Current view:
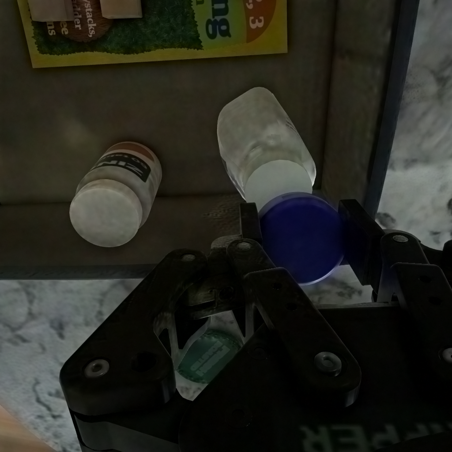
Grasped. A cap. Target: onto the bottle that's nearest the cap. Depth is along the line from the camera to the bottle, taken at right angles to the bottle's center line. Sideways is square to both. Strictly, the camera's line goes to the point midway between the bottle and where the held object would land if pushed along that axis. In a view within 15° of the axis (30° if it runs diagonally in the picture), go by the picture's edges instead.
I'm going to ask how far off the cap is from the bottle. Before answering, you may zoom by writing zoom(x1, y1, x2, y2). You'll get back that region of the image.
zoom(230, 110, 420, 300)
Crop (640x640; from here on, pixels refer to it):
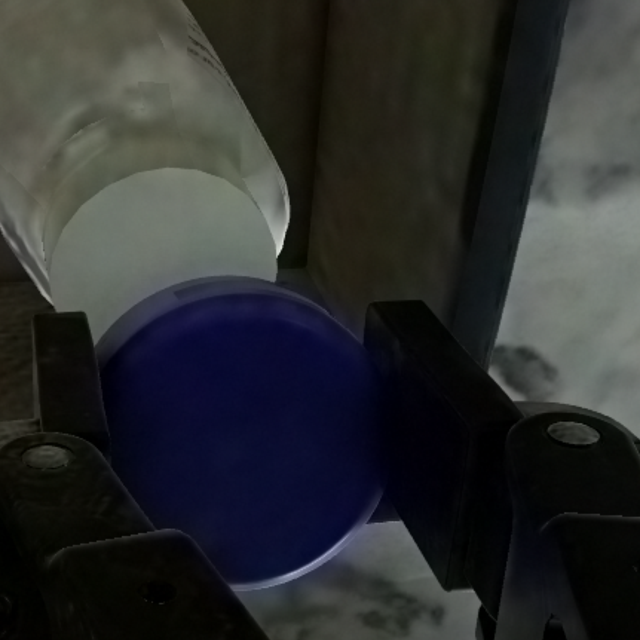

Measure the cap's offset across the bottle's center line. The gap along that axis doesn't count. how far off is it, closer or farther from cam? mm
farther, 6.3 mm

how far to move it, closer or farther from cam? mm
closer, 6.3 mm

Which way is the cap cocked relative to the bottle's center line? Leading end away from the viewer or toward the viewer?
away

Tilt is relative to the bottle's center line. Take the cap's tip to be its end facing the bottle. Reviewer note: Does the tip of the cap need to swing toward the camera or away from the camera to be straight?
The tip needs to swing 13° toward the camera.

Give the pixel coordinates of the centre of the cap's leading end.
[217, 414]

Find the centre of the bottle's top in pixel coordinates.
[163, 275]

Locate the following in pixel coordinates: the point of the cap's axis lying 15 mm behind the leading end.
[237, 446]

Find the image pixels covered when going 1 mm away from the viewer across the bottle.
5.7

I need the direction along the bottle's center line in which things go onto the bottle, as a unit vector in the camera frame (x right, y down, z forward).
[-0.02, -0.48, 0.88]

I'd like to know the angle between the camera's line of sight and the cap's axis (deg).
19°

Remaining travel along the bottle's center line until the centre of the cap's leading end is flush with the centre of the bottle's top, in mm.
34.6 mm

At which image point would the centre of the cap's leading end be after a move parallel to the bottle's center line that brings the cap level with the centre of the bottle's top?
[178, 308]

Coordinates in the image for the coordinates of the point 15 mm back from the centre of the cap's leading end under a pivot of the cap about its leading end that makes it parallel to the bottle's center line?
[238, 472]
